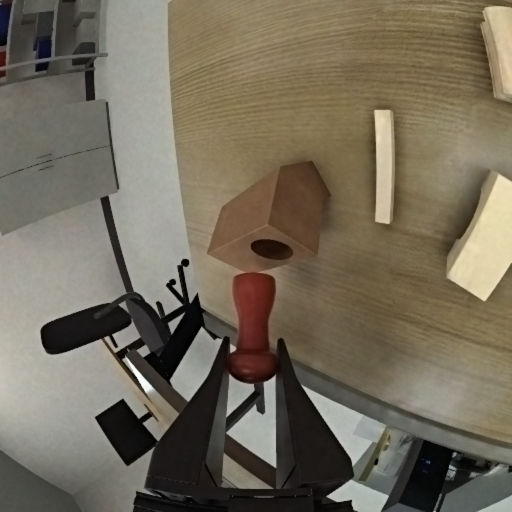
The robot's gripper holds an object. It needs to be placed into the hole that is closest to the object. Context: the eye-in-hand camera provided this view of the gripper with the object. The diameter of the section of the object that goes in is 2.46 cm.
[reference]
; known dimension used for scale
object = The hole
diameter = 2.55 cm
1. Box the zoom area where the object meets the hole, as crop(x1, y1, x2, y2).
crop(180, 200, 400, 420)
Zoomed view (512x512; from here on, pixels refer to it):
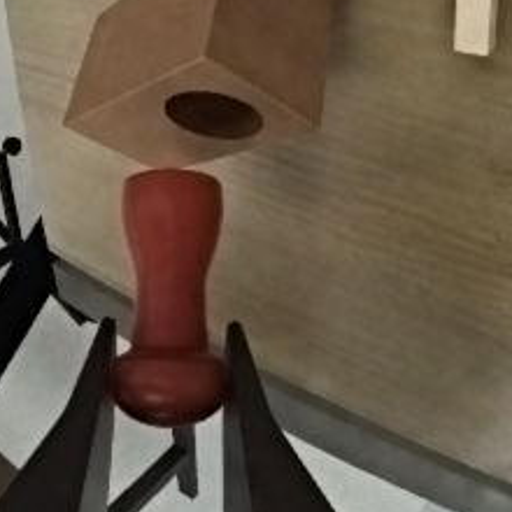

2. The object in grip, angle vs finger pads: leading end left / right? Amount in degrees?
Left, 0.9 deg

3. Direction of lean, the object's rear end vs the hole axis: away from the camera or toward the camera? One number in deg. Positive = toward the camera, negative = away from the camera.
-0.6

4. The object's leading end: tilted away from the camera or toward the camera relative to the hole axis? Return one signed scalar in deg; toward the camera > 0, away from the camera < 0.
0.6

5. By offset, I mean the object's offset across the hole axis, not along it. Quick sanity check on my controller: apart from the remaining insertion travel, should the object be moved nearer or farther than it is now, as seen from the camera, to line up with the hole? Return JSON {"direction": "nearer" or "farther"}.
{"direction": "nearer"}

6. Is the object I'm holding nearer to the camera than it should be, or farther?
It's farther than it should be.

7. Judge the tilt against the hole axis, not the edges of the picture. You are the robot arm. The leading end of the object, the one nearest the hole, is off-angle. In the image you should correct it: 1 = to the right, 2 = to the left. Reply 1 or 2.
1

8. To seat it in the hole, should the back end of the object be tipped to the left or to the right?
left
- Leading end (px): (172, 184)
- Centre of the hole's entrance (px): (213, 116)
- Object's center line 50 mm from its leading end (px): (168, 394)
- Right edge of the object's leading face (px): (222, 185)
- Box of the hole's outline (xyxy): [164, 91, 264, 139]
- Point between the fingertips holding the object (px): (175, 336)
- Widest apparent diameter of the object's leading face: 100 px
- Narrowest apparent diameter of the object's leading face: 32 px
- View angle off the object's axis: 71.5 deg
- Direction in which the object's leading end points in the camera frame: [0.01, -0.92, 0.40]
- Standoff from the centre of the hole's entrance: 18.9 mm
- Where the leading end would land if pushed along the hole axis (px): (187, 115)
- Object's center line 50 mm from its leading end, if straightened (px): (126, 390)
